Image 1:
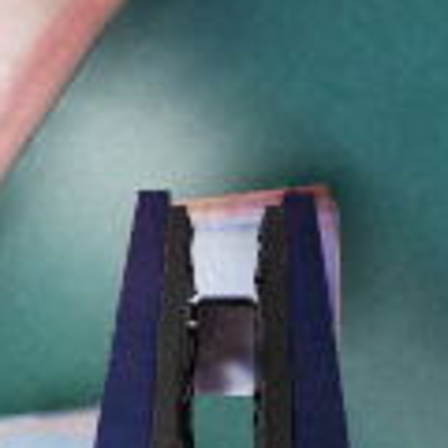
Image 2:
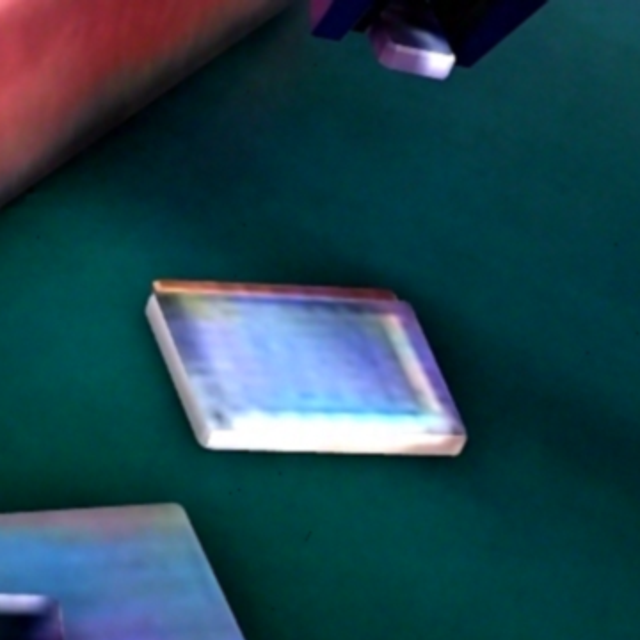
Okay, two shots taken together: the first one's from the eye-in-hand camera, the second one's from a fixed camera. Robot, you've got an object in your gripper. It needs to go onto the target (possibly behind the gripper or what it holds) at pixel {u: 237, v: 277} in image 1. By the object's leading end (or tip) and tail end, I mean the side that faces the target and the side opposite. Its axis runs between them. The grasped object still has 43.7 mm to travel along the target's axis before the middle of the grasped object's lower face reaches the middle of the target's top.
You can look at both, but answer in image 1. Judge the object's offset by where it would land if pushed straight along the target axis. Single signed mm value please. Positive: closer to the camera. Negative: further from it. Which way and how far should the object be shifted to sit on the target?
-4.6
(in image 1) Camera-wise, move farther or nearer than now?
Farther
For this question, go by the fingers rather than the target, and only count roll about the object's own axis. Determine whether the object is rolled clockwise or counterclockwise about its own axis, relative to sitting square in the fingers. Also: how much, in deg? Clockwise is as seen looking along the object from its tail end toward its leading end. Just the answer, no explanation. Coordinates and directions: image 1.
Clockwise, 0.4 degrees
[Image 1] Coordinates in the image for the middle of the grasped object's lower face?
[225, 342]
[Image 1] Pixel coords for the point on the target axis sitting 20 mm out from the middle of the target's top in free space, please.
[238, 314]
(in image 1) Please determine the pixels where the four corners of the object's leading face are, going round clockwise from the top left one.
[194, 295], [258, 296], [255, 388], [193, 387]
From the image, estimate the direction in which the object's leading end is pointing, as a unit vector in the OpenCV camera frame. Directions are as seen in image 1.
[0.01, -0.29, 0.96]
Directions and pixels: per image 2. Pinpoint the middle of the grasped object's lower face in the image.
[402, 41]
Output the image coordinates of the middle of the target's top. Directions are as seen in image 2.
[311, 350]
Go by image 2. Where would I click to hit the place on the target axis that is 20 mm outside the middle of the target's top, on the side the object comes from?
[360, 230]
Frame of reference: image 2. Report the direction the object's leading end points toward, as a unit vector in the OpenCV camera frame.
[-0.36, 0.72, 0.59]
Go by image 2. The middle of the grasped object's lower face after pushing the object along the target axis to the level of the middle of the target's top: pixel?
[290, 326]
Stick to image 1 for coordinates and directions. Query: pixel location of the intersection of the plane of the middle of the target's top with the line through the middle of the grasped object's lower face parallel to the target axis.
[227, 254]
